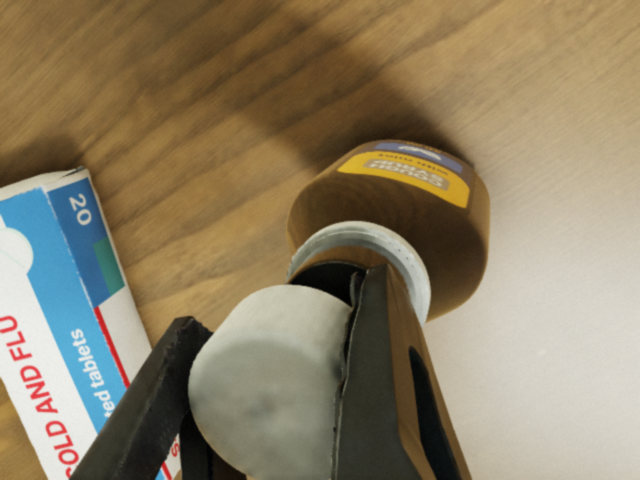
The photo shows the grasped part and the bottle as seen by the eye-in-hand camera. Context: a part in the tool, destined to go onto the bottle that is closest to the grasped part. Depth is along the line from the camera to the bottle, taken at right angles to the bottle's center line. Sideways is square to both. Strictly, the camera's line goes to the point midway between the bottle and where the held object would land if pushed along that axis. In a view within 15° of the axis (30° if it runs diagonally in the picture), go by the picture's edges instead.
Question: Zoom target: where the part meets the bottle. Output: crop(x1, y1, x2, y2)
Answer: crop(180, 200, 460, 480)
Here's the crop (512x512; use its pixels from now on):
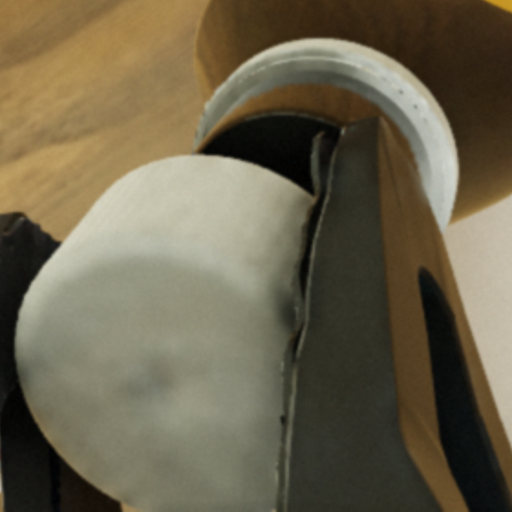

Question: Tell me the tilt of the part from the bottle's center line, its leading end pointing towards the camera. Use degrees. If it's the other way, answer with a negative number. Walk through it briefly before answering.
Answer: Leading end at [222, 297]
10 mm back along its center line: [188, 355]
If it were straight, that would be at [192, 347]
The difference has a component of 8.8 px away from the camera
At about 9.54 px/mm, that's 8.8 / 9.54 = 0.9 mm
Its tail end leans asin(0.9 / 10) = 5° that way, so its leading end points towards the camera
So: 5

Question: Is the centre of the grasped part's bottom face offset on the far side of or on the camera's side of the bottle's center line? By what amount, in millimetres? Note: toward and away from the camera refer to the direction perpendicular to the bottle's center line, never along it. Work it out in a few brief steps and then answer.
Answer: Leading end at [222, 297], bottle at [291, 227]
Gap along the axis ≈ 9.1 mm
Pushed straight on, it lands at [246, 258]
Its miss has a component of 49.9 px away from the camera
Scale that way ≈ 8.72 px/mm
Offset = 49.9 / 8.72 = 5.7 mm
So: 5.7 mm to the far side

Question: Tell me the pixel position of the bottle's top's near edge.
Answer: [350, 126]

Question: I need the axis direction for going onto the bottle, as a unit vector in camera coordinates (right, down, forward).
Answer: [0.25, -0.29, 0.93]

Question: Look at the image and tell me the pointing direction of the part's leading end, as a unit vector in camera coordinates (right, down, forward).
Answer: [0.28, -0.36, 0.89]
